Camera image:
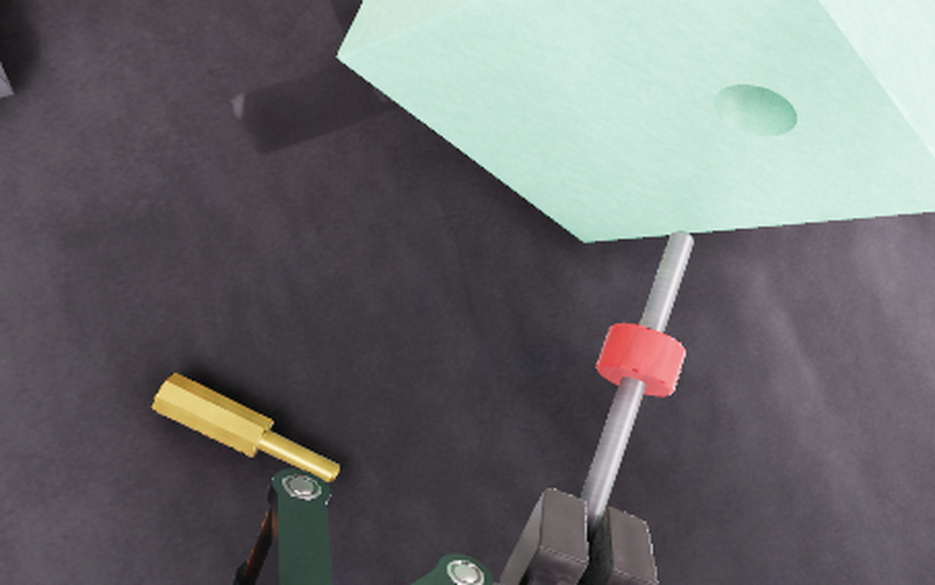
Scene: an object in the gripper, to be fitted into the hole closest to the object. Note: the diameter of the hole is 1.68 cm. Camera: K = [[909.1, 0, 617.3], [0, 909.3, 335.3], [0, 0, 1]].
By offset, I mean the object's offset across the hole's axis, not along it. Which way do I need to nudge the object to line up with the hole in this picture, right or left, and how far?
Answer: Right, 5.9 mm
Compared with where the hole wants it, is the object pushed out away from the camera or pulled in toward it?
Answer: Pulled in
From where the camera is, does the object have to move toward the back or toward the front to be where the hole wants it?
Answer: back
